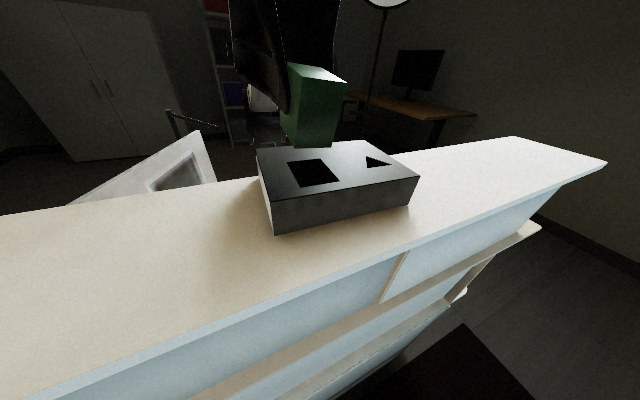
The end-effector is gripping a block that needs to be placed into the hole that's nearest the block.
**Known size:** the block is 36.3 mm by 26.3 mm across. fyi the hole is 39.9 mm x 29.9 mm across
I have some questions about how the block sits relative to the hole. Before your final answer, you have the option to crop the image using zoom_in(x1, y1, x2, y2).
zoom_in(200, 30, 410, 240)
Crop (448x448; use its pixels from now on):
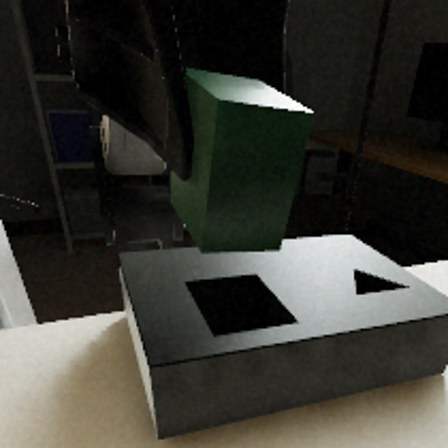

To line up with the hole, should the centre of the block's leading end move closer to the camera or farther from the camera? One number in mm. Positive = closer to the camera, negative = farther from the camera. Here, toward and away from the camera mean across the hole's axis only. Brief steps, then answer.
Lower end at (222, 225), hole at (237, 300)
Gap along the axis ≈ 24.6 mm
Pushed straight in, it lands at (222, 291)
Its miss has a component of 9.0 px farther from the camera
Scale that way ≈ 1.28 px/mm
Offset = 9.0 / 1.28 = 7.0 mm
=> 7.0

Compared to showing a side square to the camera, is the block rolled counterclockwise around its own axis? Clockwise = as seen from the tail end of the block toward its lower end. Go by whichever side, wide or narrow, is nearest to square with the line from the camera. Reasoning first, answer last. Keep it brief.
Across its lower end, its midline runs from (184, 225) to (257, 225)
Square to the camera, that would run from (183, 217) to (261, 232)
So it's rolled about 23° counterclockwise
=> Yes

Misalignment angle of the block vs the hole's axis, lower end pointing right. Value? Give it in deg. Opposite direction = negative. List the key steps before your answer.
Lower end at (222, 225)
30 mm back along its center line: (236, 124)
If it were straight, that would be at (223, 121)
The difference has a component of 13.2 px right
At about 3.49 px/mm, that's 13.2 / 3.49 = 3.8 mm
Its tail end leans asin(3.8 / 30) = 7° that way, so its lower end points left
=> -7

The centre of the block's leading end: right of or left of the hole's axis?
Left

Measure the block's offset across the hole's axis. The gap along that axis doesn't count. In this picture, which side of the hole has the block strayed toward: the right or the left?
It has strayed toward the left.

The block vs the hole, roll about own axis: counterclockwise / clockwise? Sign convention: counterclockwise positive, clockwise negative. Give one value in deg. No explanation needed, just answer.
3

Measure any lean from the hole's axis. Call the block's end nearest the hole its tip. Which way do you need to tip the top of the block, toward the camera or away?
away

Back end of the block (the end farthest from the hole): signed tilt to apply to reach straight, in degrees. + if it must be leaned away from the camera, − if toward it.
6°
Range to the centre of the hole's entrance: 14.4 cm
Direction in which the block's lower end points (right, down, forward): [-0.19, 0.72, 0.67]
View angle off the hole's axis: 62°
